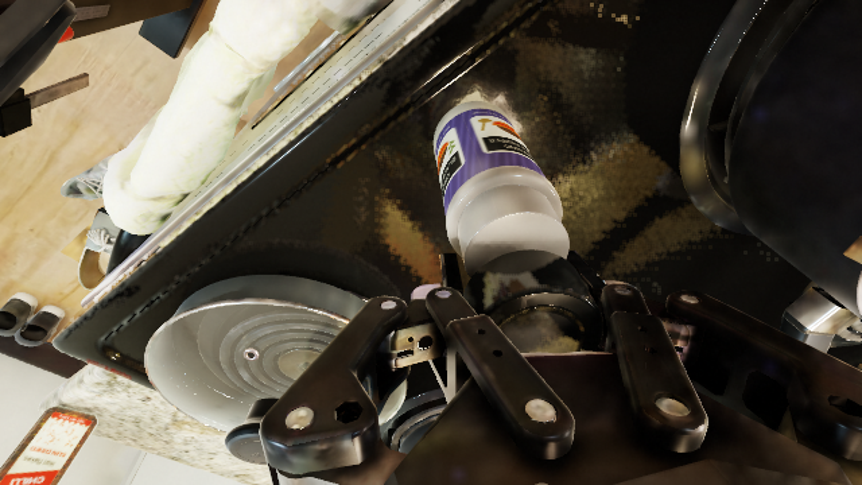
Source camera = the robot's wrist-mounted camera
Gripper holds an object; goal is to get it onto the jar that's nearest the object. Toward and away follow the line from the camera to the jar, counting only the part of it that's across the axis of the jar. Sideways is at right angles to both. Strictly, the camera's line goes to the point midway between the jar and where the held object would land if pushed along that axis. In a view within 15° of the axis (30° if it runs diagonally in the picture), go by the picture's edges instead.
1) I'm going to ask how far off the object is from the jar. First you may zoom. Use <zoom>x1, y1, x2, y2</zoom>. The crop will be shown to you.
<zoom>390, 150, 650, 410</zoom>
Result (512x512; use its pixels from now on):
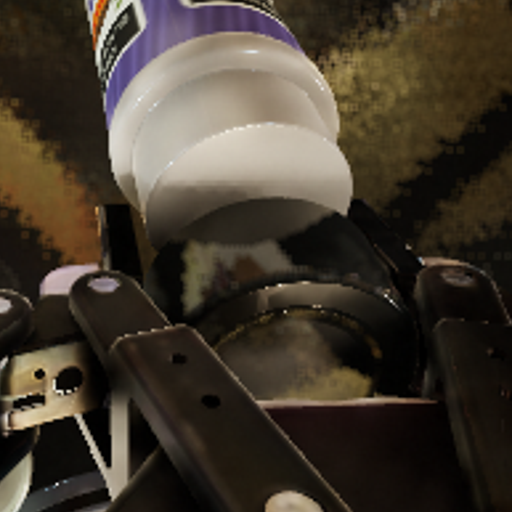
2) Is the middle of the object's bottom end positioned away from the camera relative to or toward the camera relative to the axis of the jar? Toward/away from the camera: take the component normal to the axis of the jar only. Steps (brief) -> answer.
Leading end at (258, 293), jar at (247, 210)
Gap along the axis ≈ 6.3 mm
Pushed straight on, it lands at (250, 270)
Its miss has a component of 57.5 px away from the camera
Scale that way ≈ 3.69 px/mm
Offset = 57.5 / 3.69 = 15.6 mm
So: away
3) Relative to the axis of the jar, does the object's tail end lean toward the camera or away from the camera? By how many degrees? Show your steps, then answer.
If it were straight, the object would be seen about 49° from end-on
It's seen about 43° from end-on
Its tail end leans 49 - 43 = 6° toward the camera, so its leading end points away from the camera
So: 6 degrees toward
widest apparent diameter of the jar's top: 212 px
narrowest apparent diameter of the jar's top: 152 px
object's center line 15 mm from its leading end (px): (277, 350)
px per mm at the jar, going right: 5.5
